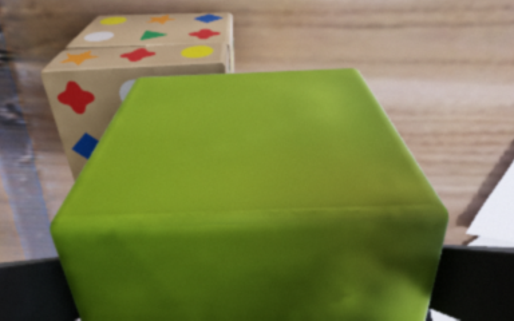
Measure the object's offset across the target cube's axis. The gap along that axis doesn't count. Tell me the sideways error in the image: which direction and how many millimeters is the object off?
Right, 32 mm

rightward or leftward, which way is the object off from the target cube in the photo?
rightward

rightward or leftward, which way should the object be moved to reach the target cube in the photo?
leftward

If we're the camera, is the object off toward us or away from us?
toward us

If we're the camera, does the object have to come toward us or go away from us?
away from us
